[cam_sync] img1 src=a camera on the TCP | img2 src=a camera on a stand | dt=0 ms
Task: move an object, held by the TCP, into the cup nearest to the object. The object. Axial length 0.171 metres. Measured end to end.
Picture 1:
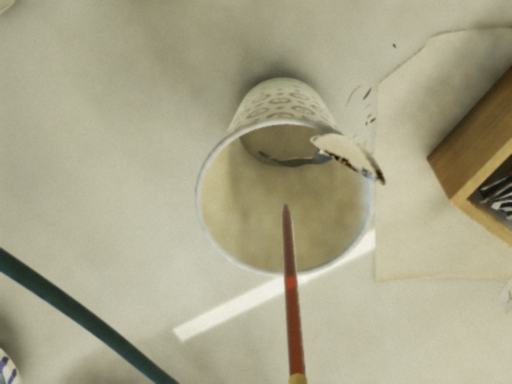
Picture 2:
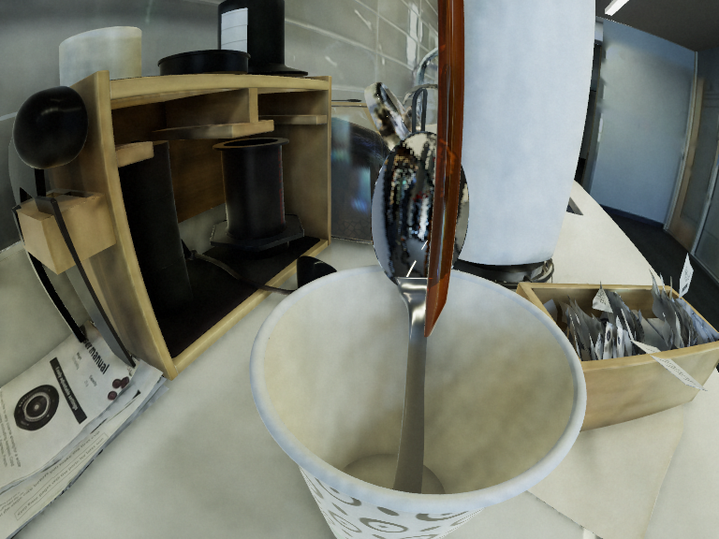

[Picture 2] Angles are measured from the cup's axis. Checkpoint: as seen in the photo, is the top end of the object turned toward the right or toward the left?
left
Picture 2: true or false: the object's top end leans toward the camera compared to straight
false
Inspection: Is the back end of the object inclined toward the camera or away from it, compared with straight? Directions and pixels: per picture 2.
The back end is inclined 3° away from the camera.
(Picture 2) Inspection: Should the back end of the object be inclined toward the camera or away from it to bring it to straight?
The back end should be inclined 3° toward the camera.
